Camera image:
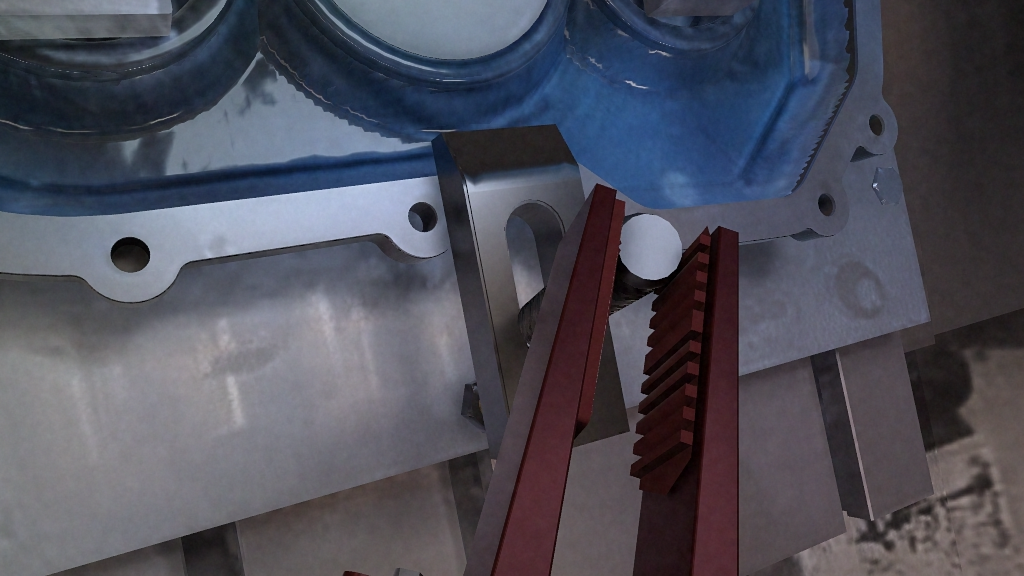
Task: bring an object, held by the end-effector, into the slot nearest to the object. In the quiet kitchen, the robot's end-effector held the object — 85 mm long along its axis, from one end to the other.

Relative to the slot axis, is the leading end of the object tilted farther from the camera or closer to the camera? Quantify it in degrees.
Farther, 12.5 deg
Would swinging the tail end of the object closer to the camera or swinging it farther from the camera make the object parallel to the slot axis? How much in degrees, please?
Farther, 12.5 deg
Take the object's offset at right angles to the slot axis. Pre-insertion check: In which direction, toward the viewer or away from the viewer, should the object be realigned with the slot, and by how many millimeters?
Away from the viewer, 7.4 mm
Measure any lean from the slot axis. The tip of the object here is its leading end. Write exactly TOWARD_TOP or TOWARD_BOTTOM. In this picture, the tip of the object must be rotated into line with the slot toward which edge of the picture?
TOWARD_TOP
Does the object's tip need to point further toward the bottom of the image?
No
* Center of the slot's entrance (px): (544, 283)
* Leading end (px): (542, 323)
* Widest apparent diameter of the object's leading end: 52 px
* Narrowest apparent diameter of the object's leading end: 49 px
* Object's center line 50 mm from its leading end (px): (594, 286)
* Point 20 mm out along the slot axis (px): (578, 275)
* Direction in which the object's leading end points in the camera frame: [-0.20, 0.21, 0.96]
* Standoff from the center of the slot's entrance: 7.6 mm
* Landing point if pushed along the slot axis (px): (530, 324)
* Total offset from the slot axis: 13.4 mm
